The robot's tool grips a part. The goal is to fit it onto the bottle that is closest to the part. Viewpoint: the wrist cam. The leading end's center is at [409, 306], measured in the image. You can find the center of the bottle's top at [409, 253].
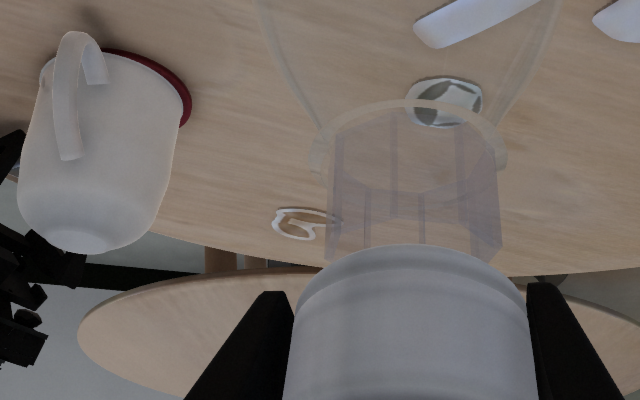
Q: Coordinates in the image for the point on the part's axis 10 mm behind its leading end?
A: [409, 369]

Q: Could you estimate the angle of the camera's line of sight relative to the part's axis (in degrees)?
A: 56°

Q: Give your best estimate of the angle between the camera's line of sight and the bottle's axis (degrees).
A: 67°

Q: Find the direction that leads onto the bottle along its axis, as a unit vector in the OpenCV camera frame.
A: [0.05, -0.89, 0.46]

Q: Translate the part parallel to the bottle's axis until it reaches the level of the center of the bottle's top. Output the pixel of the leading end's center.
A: [409, 248]

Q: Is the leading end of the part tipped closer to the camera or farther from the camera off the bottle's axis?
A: farther

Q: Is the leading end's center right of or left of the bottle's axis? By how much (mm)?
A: 0 mm

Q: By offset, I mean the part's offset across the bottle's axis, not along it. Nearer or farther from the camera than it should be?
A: nearer
